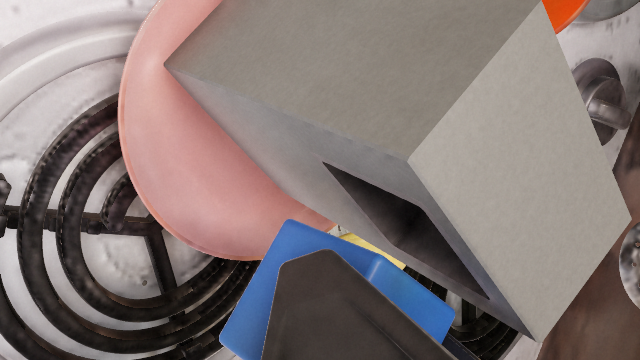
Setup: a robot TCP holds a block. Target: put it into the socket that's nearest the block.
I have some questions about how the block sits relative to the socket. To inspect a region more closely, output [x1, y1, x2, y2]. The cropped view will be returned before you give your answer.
[170, 50, 470, 350]
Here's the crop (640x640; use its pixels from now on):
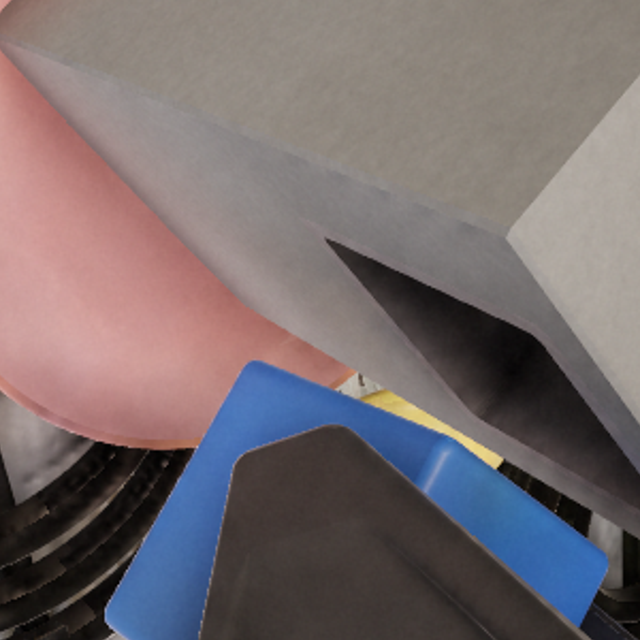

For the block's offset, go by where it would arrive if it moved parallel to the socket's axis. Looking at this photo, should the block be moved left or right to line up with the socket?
It should be moved right.

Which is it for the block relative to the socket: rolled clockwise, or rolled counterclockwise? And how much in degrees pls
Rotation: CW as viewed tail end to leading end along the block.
clockwise, 2 degrees

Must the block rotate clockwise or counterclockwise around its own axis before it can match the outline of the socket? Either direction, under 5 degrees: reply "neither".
neither

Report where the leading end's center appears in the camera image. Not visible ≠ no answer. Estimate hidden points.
(430, 454)

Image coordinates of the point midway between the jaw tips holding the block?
(389, 502)

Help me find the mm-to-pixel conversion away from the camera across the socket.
2.1

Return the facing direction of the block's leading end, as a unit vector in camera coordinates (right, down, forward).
[0.48, -0.85, 0.19]

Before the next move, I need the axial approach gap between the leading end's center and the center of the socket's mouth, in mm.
9 mm

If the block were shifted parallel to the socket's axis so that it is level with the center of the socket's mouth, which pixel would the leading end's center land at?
(490, 381)
